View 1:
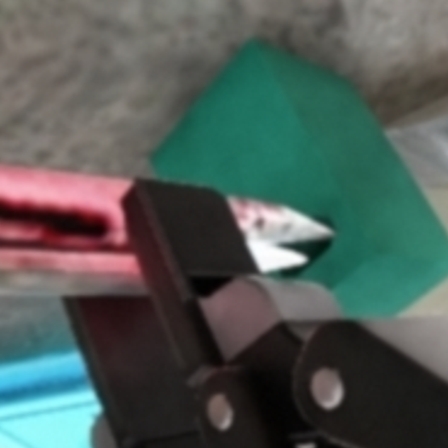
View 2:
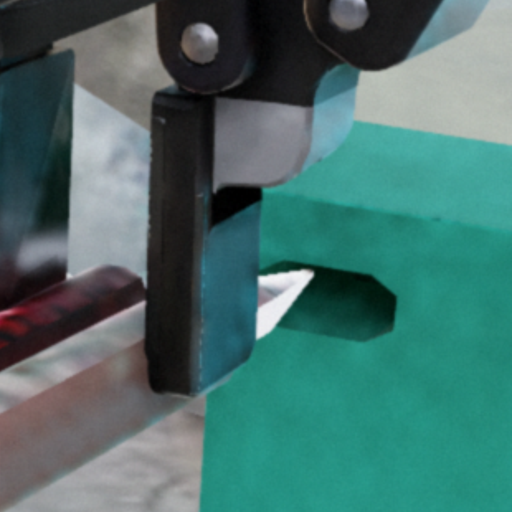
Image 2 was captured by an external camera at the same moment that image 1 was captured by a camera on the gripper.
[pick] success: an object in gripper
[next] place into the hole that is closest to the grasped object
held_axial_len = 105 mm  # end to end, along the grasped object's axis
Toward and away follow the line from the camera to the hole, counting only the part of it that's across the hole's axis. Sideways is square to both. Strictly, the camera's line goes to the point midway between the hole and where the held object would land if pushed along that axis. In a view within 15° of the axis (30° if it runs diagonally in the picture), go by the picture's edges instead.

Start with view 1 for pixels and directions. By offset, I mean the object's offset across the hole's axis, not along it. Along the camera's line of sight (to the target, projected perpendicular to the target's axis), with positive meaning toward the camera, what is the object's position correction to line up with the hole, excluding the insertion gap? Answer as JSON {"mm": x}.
{"mm": -7.9}
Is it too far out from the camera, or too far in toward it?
Too far in toward the camera, 7.9 mm.
